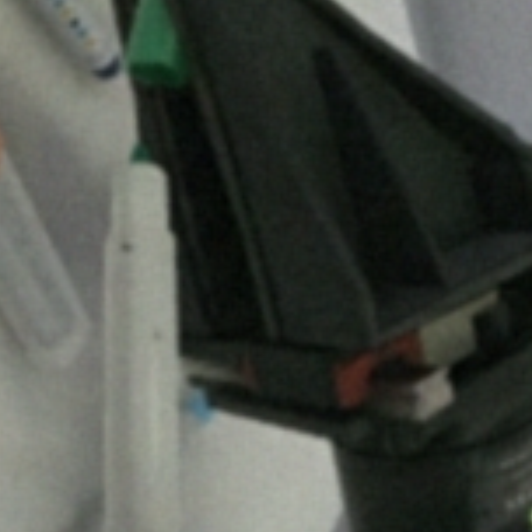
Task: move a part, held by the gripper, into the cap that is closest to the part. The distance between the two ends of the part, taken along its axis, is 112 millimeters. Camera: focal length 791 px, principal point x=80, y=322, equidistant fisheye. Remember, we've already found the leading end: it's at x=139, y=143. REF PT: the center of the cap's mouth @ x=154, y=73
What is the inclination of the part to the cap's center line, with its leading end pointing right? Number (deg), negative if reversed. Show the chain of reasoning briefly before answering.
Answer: Leading end at x=139, y=143
50 mm back along its center line: x=142, y=417
If it were straight, that would be at x=73, y=412
The difference has a component of 64.8 px right
At about 5.89 px/mm, that's 64.8 / 5.89 = 11.0 mm
Its back end leans asin(11.0 / 50) = 13° that way, so its leading end points left
So: -13
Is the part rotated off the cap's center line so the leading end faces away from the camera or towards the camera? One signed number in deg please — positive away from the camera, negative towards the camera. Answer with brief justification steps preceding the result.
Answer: If it were straight, the part would be seen about 74° from end-on
It's seen about 61° from end-on
Its back end leans 74 - 61 = 13° towards the camera, so its leading end points away from the camera
So: 13
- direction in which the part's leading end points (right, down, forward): [0.01, -0.96, 0.28]
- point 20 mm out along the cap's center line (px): x=129, y=174
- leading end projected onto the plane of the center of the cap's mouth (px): x=155, y=76
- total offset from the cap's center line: 1.6 mm
